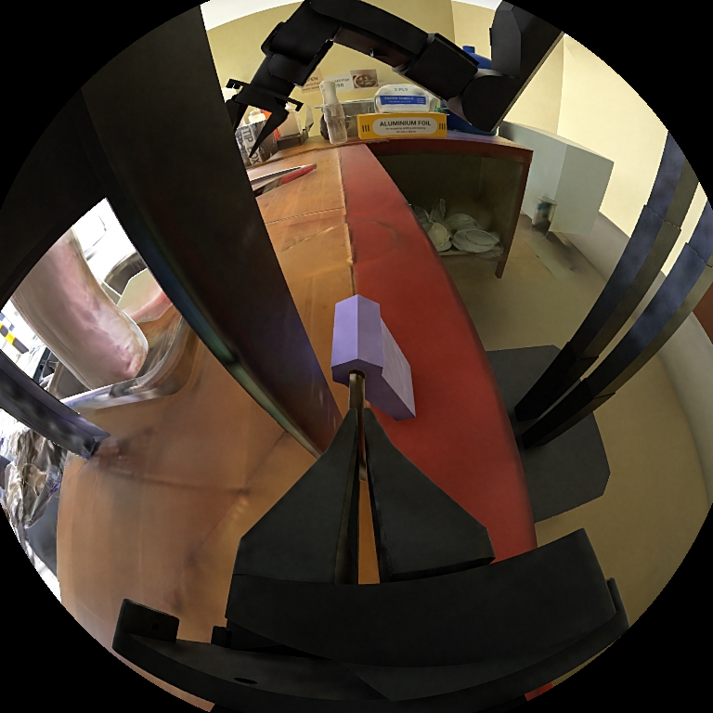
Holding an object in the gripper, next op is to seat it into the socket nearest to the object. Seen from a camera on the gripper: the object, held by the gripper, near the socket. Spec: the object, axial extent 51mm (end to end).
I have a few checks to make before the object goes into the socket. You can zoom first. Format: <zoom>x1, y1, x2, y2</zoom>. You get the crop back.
<zoom>310, 340, 410, 440</zoom>
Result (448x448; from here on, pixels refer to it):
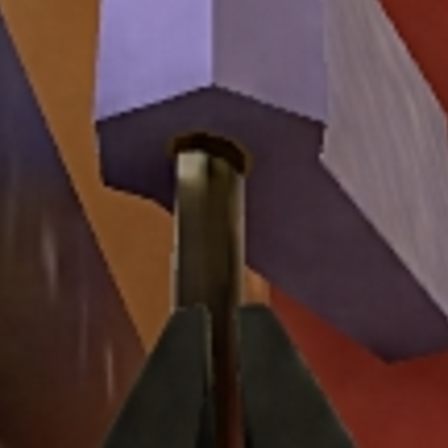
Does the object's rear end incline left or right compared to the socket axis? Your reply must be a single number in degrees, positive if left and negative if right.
0
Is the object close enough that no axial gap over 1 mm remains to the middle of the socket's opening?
yes
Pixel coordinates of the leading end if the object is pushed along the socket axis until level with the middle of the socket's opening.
[209, 166]
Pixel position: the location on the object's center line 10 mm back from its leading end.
[209, 248]
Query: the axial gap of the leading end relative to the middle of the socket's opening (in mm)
0.2 mm
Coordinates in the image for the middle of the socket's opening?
[210, 156]
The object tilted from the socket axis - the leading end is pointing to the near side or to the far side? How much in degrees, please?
far side, 2°
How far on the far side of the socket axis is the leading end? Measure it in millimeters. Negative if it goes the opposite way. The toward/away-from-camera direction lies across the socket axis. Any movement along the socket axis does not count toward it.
2.1
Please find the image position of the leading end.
[209, 168]
